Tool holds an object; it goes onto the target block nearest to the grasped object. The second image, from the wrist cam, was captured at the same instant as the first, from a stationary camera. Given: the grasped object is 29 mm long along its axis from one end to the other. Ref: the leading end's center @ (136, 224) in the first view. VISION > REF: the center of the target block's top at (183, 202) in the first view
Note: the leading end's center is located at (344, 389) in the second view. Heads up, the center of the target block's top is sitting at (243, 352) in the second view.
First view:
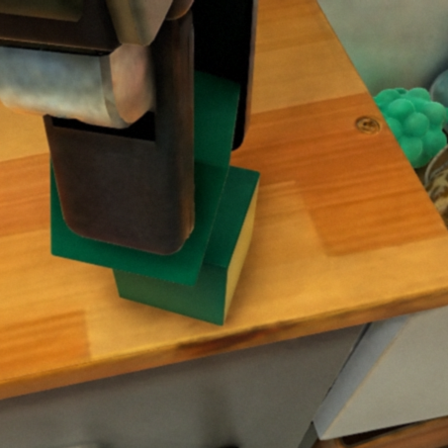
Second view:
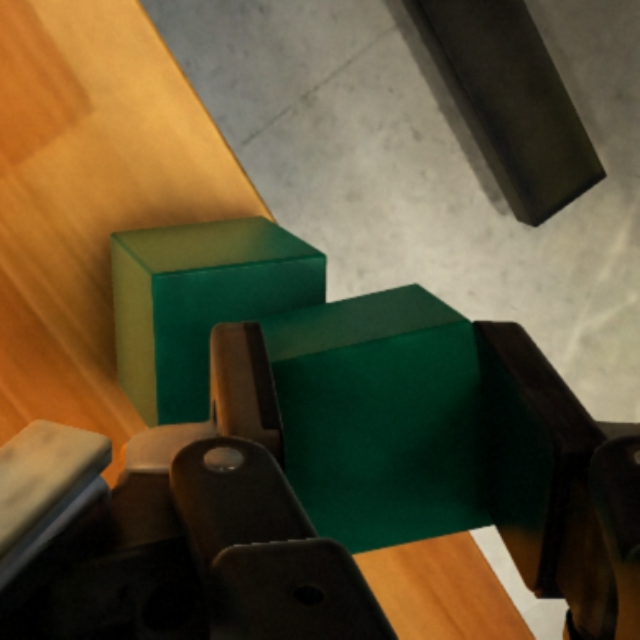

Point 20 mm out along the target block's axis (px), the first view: (181, 140)
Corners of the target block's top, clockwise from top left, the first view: (145, 145), (261, 170), (228, 269), (101, 236)
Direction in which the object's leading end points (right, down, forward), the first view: [-0.13, 0.66, 0.74]
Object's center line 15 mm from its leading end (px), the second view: (362, 416)
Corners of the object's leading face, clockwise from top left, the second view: (235, 322), (418, 281), (450, 456), (273, 493)
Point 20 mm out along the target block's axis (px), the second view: (290, 397)
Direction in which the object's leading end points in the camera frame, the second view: [0.02, -0.19, 0.98]
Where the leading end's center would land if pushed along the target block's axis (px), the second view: (325, 373)
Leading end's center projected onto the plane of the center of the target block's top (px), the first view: (139, 244)

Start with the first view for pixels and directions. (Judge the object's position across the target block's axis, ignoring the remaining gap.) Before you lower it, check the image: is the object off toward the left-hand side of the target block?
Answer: Yes

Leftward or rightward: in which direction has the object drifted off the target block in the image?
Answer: Leftward

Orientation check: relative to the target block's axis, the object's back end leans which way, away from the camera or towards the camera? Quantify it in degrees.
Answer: 10° away

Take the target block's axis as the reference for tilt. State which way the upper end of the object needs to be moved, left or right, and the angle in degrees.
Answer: Left, 12 degrees

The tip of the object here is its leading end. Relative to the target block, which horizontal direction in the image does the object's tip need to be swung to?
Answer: Right

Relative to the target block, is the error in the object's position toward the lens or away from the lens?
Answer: Toward the lens

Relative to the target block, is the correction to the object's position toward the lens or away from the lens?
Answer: Away from the lens

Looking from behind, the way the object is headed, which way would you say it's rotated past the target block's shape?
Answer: Counterclockwise.

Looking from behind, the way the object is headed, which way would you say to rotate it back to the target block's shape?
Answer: Clockwise.
